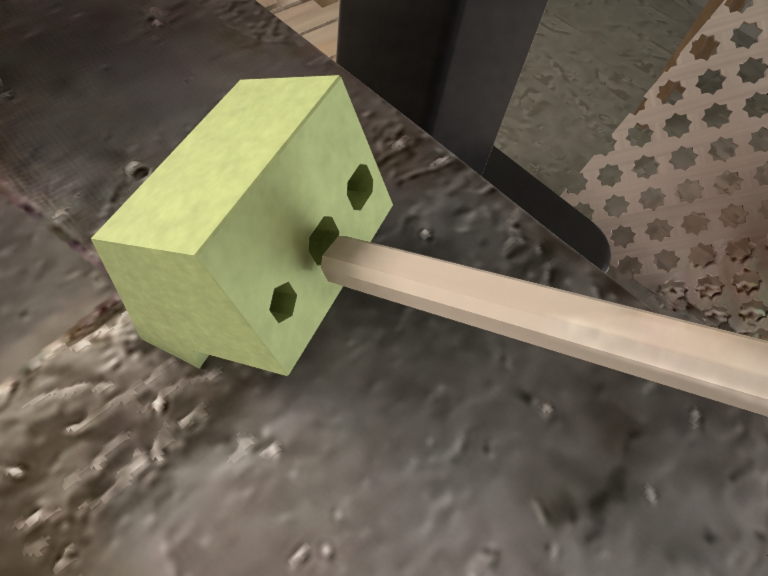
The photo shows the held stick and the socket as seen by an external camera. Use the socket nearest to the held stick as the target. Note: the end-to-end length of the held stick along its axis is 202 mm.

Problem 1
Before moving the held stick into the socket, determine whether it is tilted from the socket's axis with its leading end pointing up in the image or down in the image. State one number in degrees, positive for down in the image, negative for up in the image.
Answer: -6
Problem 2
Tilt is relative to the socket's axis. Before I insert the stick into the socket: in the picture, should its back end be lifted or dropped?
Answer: Lifted
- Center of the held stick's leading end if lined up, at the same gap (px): x=347, y=243
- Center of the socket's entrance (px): x=324, y=240
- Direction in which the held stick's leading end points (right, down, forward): [-0.80, -0.24, 0.55]
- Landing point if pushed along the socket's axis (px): x=314, y=255
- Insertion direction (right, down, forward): [-0.85, -0.14, 0.51]
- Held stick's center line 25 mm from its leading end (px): x=429, y=284
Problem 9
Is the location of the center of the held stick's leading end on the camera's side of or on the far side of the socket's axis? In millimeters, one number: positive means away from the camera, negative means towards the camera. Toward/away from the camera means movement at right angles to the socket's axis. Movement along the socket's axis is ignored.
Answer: -3.2
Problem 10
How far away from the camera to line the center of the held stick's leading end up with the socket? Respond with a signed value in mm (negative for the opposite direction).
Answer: +3.2
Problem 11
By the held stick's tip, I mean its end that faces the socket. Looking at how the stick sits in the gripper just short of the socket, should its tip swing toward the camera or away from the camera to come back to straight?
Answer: Its tip should swing 3° toward the camera.
